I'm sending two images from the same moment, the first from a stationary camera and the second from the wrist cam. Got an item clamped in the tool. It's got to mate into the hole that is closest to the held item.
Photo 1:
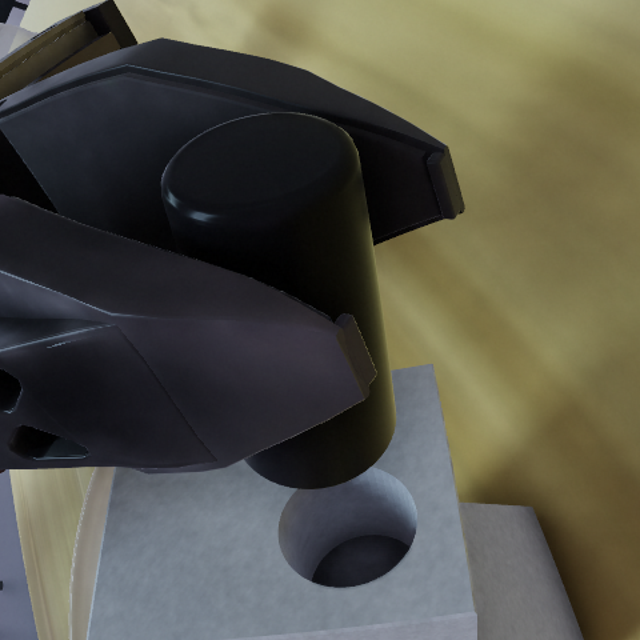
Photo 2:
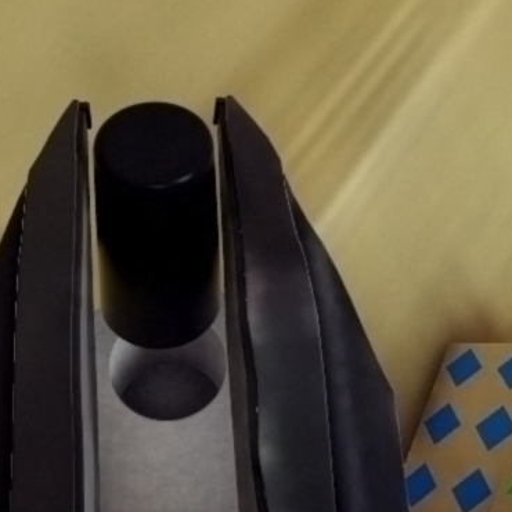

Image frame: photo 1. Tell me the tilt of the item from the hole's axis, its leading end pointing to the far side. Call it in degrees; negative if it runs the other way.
+5
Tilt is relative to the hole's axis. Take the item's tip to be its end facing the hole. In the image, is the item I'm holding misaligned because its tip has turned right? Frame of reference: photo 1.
No
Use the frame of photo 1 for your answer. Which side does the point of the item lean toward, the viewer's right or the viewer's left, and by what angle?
The viewer's left, 4°
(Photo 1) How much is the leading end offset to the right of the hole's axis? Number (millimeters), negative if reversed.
+0.4
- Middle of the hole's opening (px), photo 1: (346, 523)
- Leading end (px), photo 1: (314, 420)
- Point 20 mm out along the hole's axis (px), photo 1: (310, 421)
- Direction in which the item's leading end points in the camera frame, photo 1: [0.17, 0.55, 0.82]
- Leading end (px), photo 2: (160, 298)
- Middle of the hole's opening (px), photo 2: (167, 364)
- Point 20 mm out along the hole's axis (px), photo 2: (163, 298)
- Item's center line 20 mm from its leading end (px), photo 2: (156, 200)
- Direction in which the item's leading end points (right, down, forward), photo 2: [-0.02, 0.71, 0.70]
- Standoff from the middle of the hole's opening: 19.8 mm
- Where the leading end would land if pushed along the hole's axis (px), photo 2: (165, 362)
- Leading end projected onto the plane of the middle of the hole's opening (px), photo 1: (349, 521)
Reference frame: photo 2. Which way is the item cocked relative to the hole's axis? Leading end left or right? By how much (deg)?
Left, 1°
